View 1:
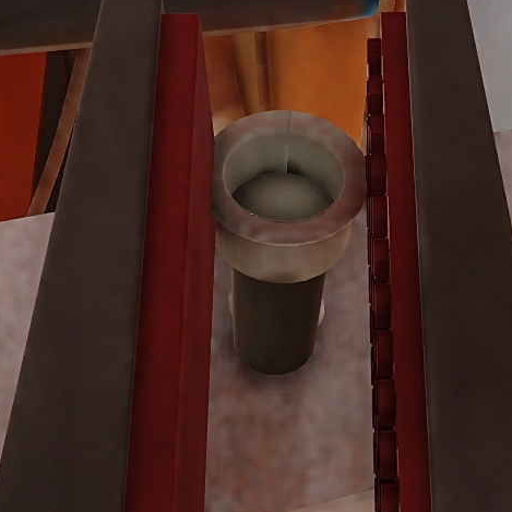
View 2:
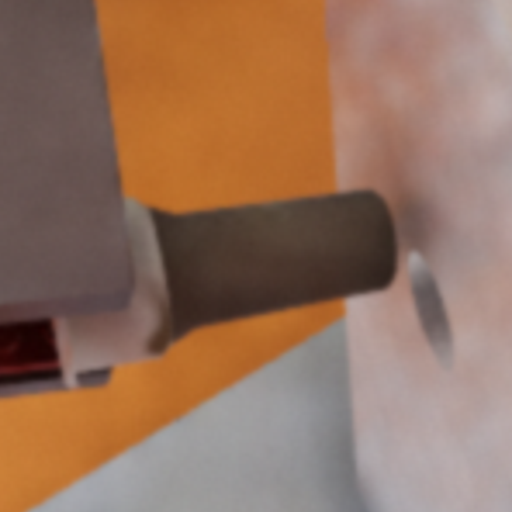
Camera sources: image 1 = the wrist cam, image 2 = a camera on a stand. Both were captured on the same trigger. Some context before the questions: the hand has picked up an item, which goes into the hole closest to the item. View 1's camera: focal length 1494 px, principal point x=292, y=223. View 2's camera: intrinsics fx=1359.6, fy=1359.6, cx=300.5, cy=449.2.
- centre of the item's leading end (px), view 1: x=273, y=343
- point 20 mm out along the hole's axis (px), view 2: x=196, y=386
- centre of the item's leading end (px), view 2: x=384, y=238
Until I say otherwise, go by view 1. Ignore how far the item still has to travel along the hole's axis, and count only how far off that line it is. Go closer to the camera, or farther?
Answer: Farther.
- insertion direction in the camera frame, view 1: [-0.12, 0.70, 0.71]
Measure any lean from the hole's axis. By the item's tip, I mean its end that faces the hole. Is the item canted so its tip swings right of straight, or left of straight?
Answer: Right
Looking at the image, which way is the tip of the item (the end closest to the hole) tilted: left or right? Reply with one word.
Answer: right
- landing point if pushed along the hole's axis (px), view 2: x=403, y=232
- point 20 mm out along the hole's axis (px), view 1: x=300, y=167
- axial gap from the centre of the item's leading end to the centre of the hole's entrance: 2 mm
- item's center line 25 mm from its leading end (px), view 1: x=283, y=189
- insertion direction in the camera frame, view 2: [0.95, -0.31, 0.10]
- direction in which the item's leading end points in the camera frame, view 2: [0.97, -0.19, 0.16]
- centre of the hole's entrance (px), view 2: x=430, y=311
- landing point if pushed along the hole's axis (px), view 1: x=272, y=353
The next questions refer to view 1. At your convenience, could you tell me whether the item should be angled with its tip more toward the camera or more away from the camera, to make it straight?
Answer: Toward
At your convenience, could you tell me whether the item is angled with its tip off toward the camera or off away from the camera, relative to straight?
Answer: Away
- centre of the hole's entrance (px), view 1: x=276, y=304
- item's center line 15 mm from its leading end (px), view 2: x=204, y=268
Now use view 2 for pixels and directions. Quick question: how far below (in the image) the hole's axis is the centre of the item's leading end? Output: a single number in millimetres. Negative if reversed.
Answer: -7
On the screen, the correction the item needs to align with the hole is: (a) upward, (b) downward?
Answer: (b) downward
